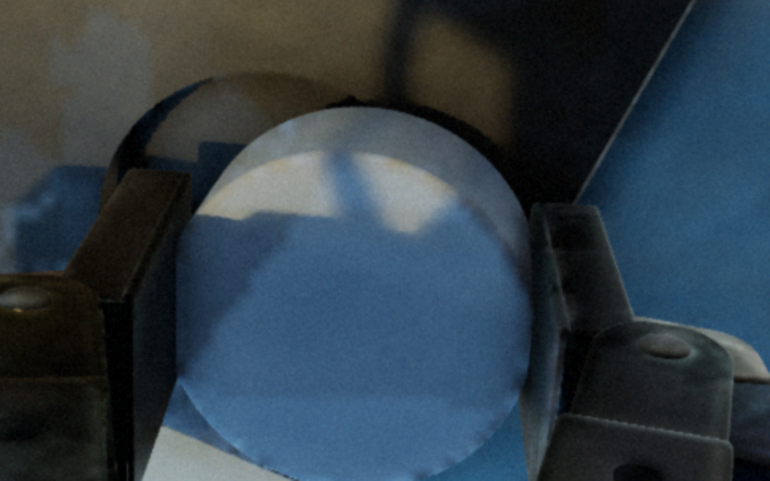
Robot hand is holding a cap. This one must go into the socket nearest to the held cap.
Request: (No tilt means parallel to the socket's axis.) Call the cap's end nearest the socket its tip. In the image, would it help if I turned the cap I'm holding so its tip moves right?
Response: No

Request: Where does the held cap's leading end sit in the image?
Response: [364, 272]

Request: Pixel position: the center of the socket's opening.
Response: [269, 236]

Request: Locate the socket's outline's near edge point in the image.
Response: [306, 77]

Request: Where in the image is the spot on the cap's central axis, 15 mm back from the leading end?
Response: [345, 327]

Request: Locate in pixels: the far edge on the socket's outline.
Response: [235, 379]

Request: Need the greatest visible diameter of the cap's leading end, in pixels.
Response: 343 px

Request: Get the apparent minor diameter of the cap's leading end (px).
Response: 311 px

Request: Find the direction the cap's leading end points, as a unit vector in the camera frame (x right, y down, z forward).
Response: [0.10, -0.39, 0.91]

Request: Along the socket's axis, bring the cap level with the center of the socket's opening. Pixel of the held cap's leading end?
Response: [369, 247]

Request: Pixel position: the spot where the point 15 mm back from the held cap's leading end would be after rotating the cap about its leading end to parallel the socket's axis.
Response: [354, 332]

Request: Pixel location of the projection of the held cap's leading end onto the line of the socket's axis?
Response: [261, 260]

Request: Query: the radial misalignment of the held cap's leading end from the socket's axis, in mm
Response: 12.0 mm
